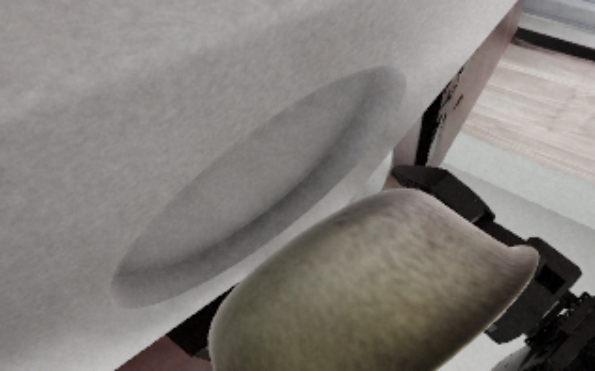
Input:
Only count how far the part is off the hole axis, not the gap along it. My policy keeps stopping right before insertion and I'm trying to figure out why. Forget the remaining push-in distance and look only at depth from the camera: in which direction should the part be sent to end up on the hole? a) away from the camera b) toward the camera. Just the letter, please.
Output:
b

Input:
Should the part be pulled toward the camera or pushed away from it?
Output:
pulled

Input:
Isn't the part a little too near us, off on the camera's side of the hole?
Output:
No

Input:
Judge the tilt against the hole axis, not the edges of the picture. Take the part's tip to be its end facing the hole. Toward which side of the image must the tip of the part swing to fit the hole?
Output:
Left

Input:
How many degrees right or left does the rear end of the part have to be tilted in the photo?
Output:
4° right.
